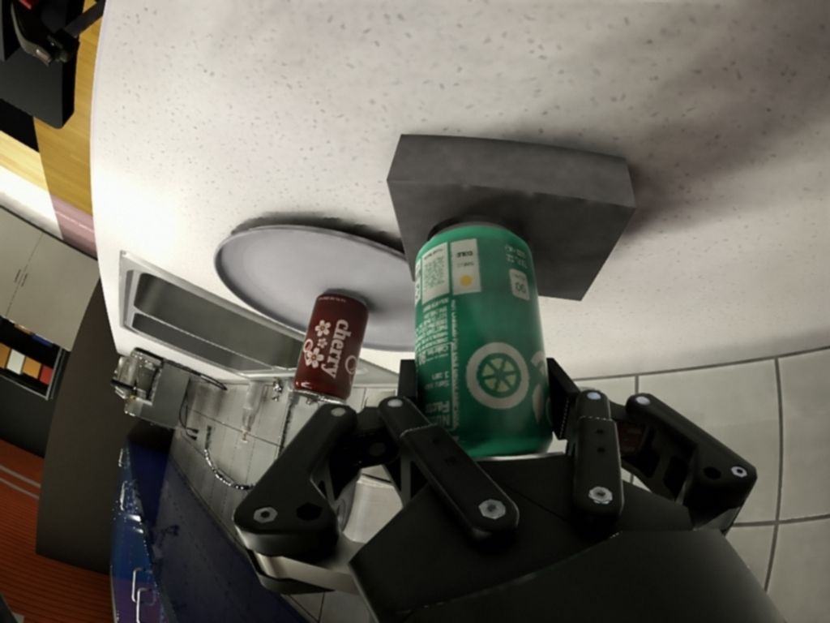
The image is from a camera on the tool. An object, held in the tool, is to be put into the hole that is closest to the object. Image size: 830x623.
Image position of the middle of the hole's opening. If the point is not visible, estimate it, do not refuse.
(479, 248)
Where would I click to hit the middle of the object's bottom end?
(472, 248)
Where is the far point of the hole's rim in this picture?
(476, 274)
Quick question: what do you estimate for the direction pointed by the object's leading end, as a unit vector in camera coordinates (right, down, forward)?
[0.01, -0.91, 0.41]
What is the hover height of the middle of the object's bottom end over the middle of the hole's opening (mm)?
9
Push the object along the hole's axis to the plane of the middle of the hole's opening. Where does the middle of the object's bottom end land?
(474, 234)
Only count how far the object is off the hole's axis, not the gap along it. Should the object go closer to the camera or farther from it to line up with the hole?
Farther
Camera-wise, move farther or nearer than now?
Farther
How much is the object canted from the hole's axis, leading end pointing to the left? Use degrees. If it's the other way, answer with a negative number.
9.8
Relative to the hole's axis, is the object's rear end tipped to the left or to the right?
right
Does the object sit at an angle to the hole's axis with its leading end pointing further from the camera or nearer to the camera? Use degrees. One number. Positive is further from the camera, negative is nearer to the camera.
1.0
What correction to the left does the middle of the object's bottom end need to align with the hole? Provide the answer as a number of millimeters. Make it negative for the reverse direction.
-4
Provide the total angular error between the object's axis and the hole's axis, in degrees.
9.9
